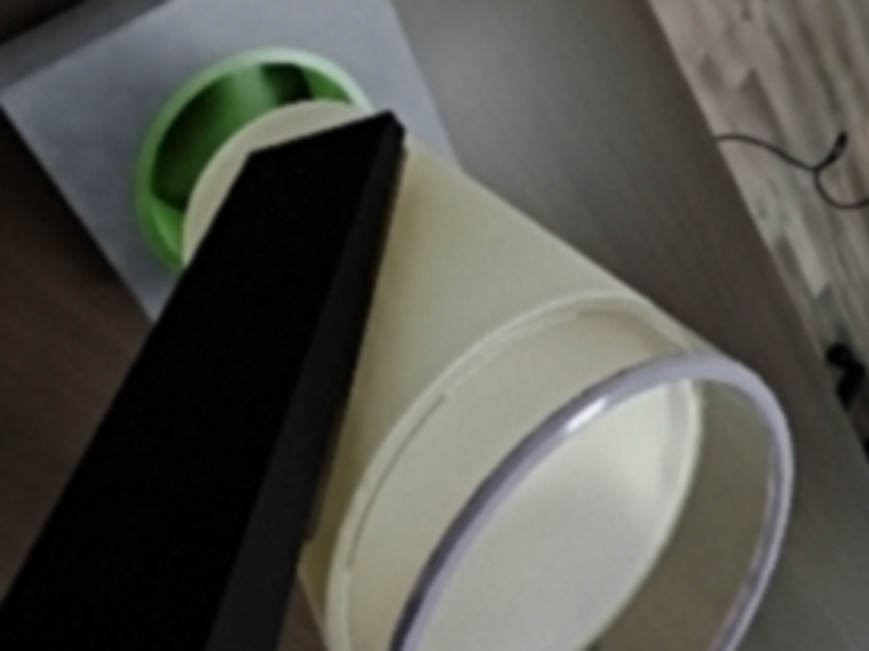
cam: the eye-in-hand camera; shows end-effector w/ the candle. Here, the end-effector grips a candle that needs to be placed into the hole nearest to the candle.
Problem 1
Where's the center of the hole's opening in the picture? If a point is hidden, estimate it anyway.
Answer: [267, 172]
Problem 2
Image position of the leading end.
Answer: [305, 215]
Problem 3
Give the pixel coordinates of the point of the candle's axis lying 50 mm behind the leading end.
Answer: [433, 376]
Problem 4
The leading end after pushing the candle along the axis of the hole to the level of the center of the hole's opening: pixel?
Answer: [273, 179]
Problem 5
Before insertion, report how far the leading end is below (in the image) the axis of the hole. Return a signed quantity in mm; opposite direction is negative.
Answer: 2
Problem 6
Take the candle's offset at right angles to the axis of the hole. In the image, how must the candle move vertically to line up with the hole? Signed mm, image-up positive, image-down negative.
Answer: +2 mm
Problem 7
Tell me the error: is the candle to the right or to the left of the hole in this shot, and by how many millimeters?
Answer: To the right, 1 millimeter
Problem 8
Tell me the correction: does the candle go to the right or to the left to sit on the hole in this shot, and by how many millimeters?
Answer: To the left, 1 millimeter
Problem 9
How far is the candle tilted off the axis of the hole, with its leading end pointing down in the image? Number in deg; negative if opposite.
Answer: -1
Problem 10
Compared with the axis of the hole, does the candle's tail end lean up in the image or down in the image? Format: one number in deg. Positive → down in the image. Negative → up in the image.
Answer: 1
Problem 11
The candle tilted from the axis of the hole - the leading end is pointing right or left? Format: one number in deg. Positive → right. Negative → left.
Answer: 1
